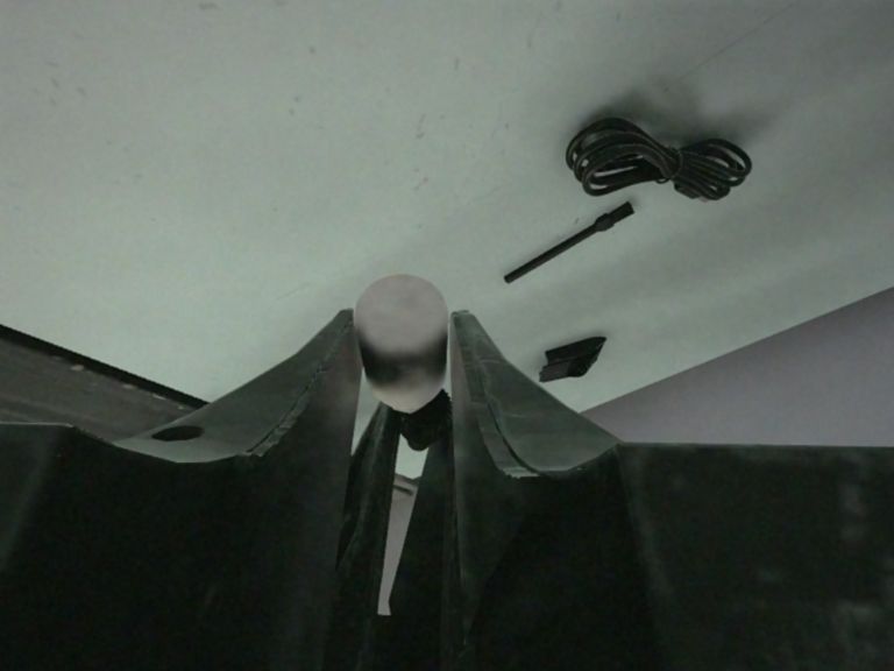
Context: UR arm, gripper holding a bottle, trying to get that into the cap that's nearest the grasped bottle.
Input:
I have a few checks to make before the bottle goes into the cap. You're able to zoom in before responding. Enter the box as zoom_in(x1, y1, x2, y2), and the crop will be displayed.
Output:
zoom_in(310, 260, 520, 470)
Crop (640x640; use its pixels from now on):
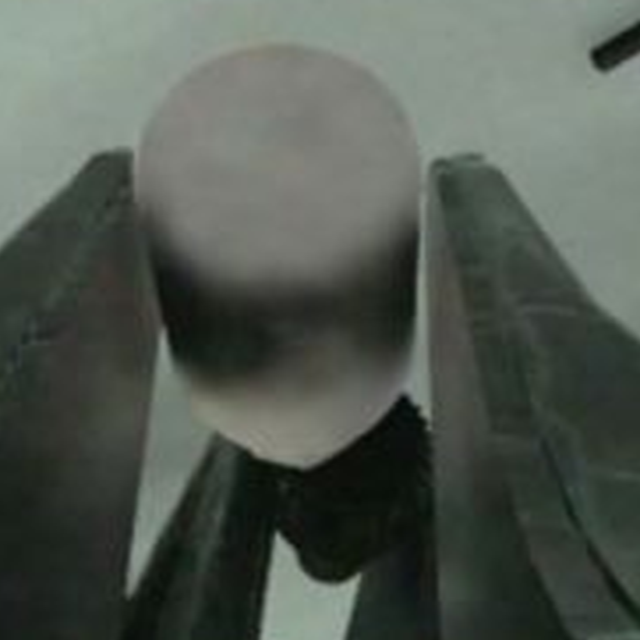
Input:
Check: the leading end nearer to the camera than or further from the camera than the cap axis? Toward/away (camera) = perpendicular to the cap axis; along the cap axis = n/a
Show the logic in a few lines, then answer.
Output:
Leading end at (298, 405), cap at (352, 440)
Gap along the axis ≈ 9.4 mm
Pushed straight in, it lands at (291, 457)
Its miss has a component of 27.3 px nearer to the camera
Scale that way ≈ 9.51 px/mm
Offset = 27.3 / 9.51 = 2.9 mm
Answer: nearer
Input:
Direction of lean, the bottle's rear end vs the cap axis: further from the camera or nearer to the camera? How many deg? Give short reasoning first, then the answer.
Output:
If it were straight, the bottle would be seen about 31° from end-on
It's seen about 25° from end-on
Its rear end leans 31 - 25 = 6° nearer to the camera, so its leading end points further from the camera
Answer: nearer, 6°
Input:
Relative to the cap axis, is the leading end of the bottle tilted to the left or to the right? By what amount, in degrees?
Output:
right, 5°
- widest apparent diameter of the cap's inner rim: 144 px
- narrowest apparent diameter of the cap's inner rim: 125 px
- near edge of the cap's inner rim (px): (342, 504)
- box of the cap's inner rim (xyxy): [280, 378, 423, 504]
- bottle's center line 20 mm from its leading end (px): (289, 298)
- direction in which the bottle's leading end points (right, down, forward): [-0.02, 0.50, 0.87]
